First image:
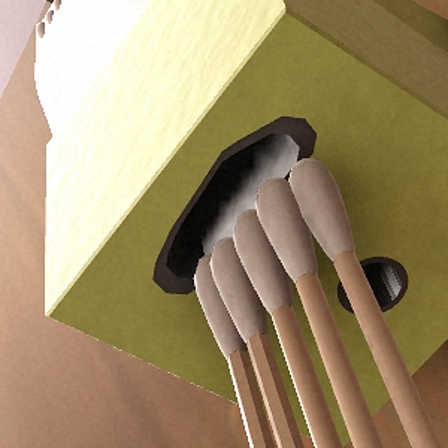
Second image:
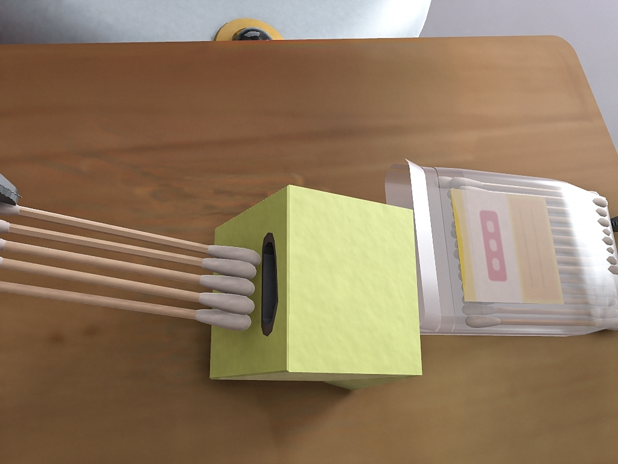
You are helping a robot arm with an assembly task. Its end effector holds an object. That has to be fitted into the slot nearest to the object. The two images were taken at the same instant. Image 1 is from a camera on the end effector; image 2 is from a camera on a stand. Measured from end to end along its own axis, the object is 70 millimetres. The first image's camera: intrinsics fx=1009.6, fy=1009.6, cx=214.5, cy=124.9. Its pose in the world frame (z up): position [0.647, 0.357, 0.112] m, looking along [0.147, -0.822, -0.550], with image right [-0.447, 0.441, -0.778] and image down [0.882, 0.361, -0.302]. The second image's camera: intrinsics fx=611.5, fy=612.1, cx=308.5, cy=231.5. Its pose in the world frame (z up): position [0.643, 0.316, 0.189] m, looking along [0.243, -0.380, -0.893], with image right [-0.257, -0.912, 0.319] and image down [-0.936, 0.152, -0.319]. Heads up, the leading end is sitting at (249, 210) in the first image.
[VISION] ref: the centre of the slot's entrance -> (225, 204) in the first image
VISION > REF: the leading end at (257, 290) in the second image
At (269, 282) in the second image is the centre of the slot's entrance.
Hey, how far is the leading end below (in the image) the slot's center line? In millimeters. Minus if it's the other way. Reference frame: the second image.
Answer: 2.2
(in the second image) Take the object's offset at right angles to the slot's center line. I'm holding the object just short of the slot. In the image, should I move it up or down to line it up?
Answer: up
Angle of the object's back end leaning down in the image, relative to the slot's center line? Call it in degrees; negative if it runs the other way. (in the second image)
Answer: -4.3
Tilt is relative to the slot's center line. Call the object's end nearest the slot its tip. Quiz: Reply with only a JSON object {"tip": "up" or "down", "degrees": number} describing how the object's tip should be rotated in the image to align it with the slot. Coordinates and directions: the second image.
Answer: {"tip": "up", "degrees": 4.3}
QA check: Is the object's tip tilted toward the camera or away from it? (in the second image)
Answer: The tip is tilted 11.2° toward the camera.
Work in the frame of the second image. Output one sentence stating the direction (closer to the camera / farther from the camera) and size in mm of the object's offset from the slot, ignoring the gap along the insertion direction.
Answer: The object is 0.8 mm farther from the camera.
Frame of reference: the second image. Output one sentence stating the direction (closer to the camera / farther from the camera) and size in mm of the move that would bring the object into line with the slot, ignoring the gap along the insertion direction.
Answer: Move it 0.8 mm closer to the camera.
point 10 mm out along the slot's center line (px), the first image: (240, 258)
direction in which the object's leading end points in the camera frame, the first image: [-0.21, -0.62, 0.75]
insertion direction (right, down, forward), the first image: [-0.14, -0.47, 0.87]
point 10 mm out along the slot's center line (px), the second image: (232, 278)
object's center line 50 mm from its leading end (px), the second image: (37, 250)
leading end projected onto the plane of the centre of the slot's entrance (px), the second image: (267, 291)
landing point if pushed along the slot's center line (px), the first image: (245, 196)
